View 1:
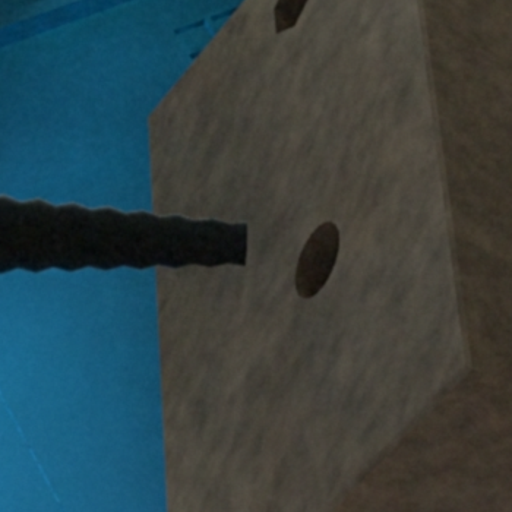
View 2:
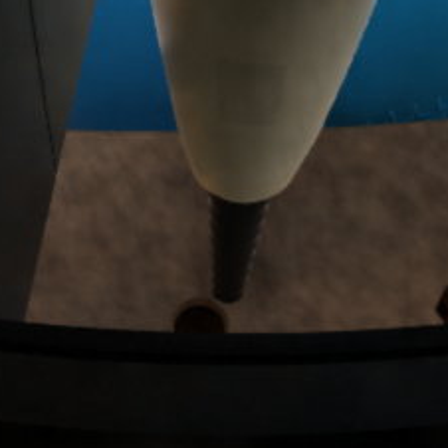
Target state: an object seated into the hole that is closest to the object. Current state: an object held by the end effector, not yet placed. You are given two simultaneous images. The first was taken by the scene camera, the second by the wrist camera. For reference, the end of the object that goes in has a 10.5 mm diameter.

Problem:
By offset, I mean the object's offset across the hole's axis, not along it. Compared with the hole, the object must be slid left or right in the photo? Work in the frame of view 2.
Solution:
Left
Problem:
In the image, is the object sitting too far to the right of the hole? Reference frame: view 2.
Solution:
Yes
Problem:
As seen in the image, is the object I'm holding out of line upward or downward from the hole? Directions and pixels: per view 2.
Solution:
upward
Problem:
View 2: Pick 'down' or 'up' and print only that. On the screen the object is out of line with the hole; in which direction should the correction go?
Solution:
down
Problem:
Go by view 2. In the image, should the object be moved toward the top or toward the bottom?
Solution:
Bottom
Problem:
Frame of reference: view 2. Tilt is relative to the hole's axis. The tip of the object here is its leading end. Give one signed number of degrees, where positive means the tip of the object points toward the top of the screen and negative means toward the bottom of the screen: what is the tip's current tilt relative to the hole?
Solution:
-28
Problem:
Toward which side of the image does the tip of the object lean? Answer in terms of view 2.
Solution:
Left
